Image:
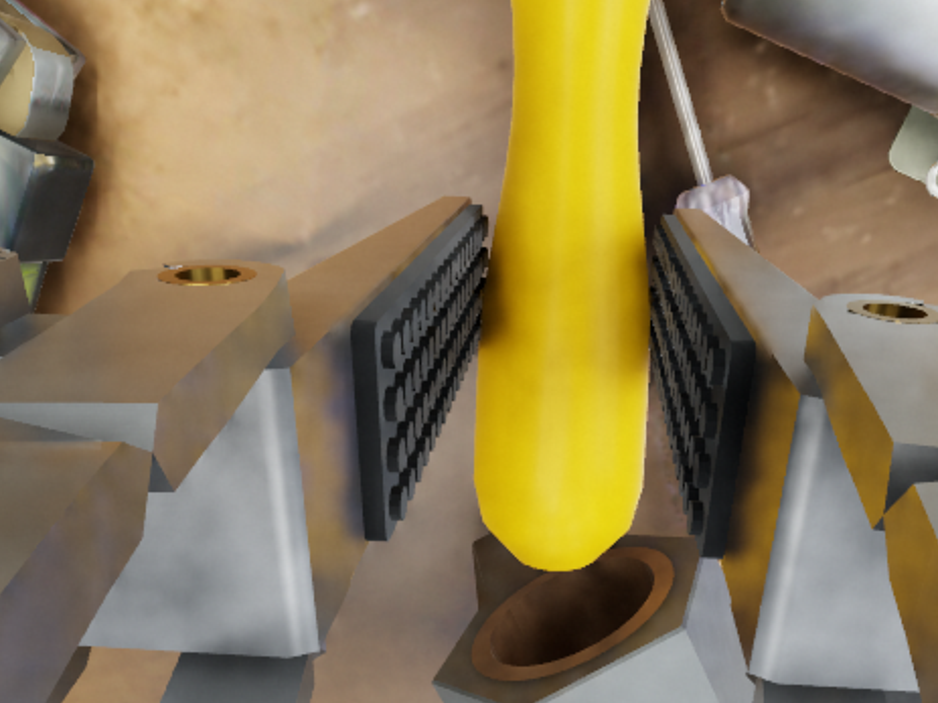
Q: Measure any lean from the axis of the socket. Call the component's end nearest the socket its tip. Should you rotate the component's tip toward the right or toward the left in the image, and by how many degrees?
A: Toward the right, 26°

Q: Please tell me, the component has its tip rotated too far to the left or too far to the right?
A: Too far to the left.

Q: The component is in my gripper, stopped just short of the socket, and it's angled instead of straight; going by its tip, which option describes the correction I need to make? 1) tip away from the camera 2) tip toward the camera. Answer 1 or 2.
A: 2

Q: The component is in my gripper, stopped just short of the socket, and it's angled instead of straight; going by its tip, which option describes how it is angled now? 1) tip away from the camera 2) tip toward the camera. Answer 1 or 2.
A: 1

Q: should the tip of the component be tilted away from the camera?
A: no

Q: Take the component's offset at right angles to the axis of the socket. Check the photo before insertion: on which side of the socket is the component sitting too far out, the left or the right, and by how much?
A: The right, 2 mm

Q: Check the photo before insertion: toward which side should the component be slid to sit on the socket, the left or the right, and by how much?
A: The left, 2 mm

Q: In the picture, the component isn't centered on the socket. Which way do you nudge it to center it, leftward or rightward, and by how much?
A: Leftward, 2 mm
